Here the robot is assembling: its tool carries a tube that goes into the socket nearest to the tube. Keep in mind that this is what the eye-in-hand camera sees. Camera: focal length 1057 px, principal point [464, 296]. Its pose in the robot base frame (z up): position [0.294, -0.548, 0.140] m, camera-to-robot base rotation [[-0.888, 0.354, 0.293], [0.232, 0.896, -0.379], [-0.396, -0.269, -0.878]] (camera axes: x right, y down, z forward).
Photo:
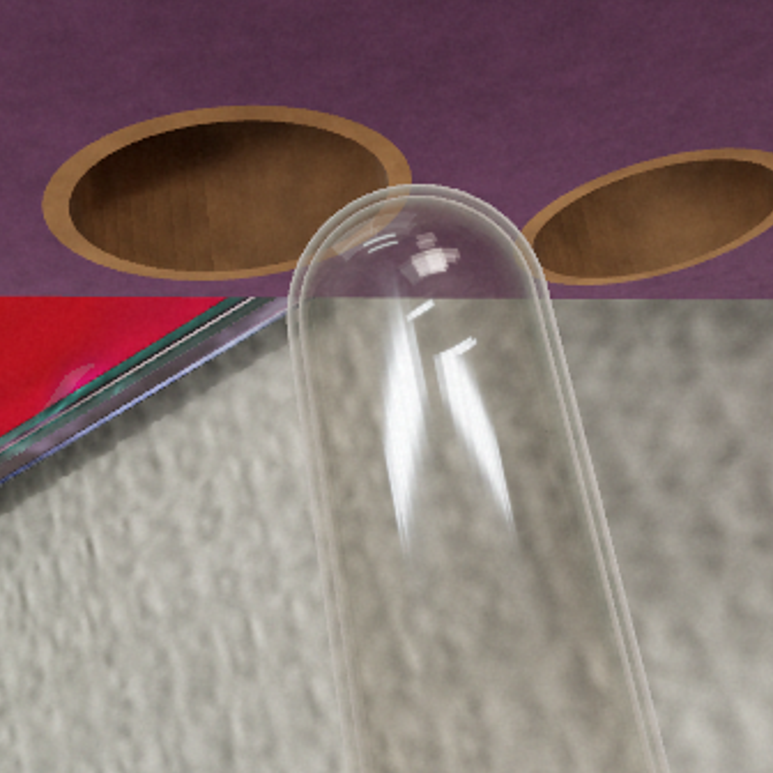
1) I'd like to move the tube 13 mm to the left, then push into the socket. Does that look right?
No. Swing the tube's back end 4° further from the camera, pivoting on its leading end. Then make that move, and slide it straight in.
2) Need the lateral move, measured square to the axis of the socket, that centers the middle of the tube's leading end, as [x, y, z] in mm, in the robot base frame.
[12.1, -0.7, 4.5]
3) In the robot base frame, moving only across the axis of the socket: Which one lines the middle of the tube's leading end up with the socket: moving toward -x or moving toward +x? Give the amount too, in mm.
+x, 12 mm
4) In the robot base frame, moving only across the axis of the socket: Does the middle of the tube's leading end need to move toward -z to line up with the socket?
No
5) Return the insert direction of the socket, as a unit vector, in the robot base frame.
[-0.05, -1.00, 0.00]
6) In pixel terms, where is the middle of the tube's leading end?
[397, 204]
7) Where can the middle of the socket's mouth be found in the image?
[234, 205]
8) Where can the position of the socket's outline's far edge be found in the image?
[254, 268]
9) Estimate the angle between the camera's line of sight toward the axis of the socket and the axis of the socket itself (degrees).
62°
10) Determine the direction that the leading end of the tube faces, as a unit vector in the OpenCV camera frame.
[-0.19, -0.89, 0.42]
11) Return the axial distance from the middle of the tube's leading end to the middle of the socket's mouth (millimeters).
3 mm
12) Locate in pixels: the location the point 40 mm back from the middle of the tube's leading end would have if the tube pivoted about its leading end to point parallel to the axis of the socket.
[495, 738]
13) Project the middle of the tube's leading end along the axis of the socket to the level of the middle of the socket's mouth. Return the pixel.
[392, 175]
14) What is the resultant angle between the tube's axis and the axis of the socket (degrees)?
4°
